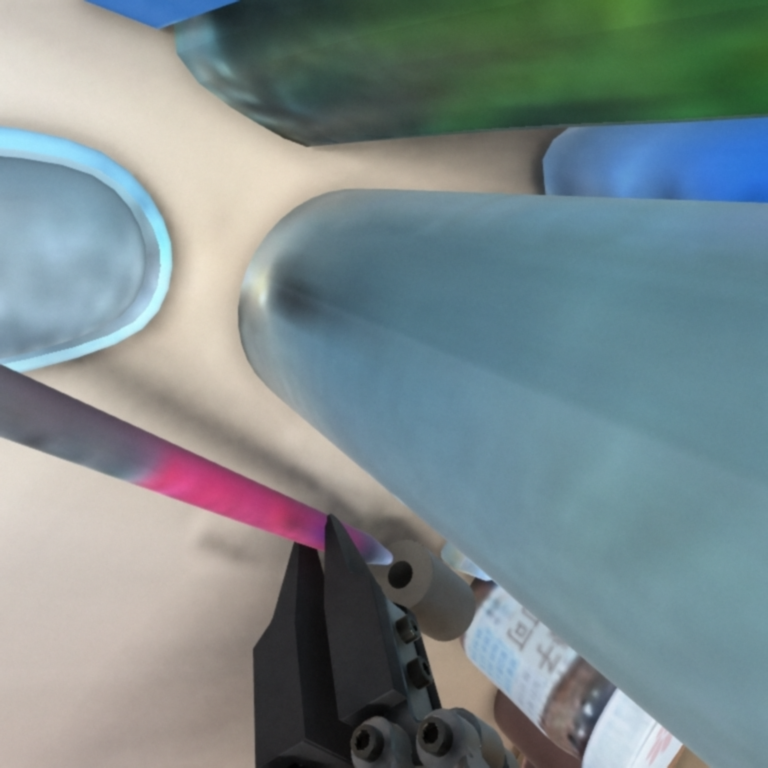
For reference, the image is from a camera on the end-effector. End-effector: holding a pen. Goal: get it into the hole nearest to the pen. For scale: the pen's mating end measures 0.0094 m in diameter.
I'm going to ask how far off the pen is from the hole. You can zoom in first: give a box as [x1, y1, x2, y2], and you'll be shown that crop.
[310, 480, 430, 600]
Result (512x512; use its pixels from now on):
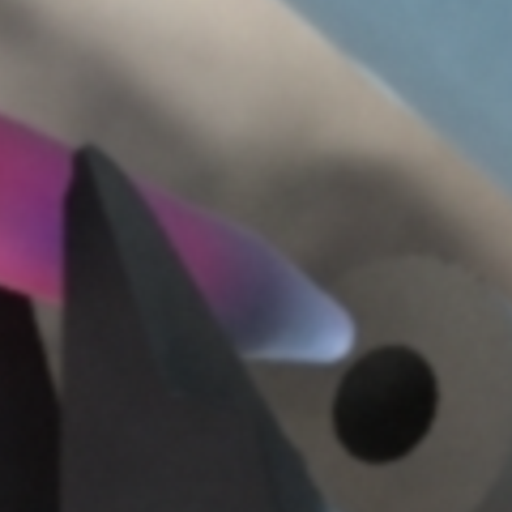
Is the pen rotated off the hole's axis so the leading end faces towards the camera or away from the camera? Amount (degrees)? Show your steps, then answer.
If it were straight, the pen would be seen about 36° from end-on
It's seen about 27° from end-on
Its rear end leans 36 - 27 = 9° towards the camera, so its leading end points away from the camera
Final answer: 9° away
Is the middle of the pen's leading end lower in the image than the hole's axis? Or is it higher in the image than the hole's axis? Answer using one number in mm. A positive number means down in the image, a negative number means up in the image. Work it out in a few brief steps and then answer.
Leading end at (330, 333), hole at (384, 403)
Gap along the axis ≈ 11.7 mm
Pushed straight in, it lands at (396, 382)
Its miss has a component of 23.9 px up in the image
Scale that way ≈ 12.15 px/mm
Offset = 23.9 / 12.15 = 2.0 mm
Final answer: -2.0
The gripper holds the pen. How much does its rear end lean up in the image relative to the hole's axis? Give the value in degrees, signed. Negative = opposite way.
-6
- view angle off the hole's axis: 34°
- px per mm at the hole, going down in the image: 12.2
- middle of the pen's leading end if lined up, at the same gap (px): (317, 355)
